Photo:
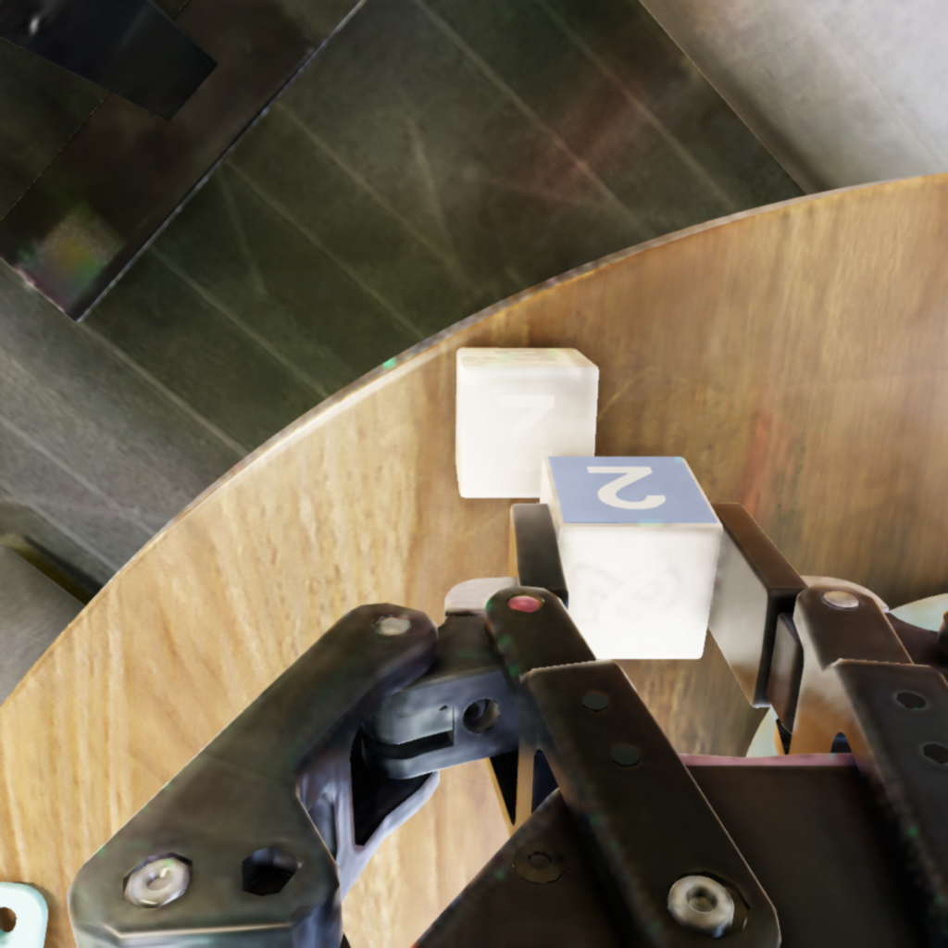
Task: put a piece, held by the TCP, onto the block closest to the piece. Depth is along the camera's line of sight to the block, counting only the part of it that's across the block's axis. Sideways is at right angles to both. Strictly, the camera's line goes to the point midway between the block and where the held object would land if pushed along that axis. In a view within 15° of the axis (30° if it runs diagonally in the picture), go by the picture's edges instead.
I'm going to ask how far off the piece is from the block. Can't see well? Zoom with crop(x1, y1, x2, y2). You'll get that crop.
crop(410, 250, 870, 710)
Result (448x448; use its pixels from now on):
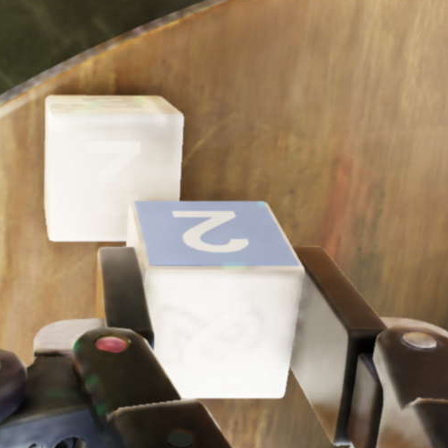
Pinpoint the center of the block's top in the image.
(115, 178)
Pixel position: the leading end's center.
(192, 260)
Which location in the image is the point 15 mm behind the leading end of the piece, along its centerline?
(204, 296)
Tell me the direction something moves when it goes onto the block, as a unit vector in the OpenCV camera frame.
[-0.05, -0.27, 0.96]
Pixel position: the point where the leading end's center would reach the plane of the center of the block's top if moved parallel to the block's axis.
(184, 248)
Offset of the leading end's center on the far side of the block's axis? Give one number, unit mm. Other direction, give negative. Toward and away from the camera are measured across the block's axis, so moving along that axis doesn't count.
22.4
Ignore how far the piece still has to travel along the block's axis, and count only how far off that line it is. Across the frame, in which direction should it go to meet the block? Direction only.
left
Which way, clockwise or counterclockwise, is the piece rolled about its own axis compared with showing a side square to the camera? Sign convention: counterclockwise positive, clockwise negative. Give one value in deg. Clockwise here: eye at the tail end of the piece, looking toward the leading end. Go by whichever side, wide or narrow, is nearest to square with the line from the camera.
-21
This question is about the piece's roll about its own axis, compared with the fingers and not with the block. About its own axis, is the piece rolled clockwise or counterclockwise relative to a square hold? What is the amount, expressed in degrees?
0 deg
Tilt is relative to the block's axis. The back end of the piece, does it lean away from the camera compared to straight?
Yes
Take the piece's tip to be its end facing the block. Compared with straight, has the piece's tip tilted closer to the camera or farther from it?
Closer to the camera.
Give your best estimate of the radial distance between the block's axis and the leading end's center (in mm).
23.1
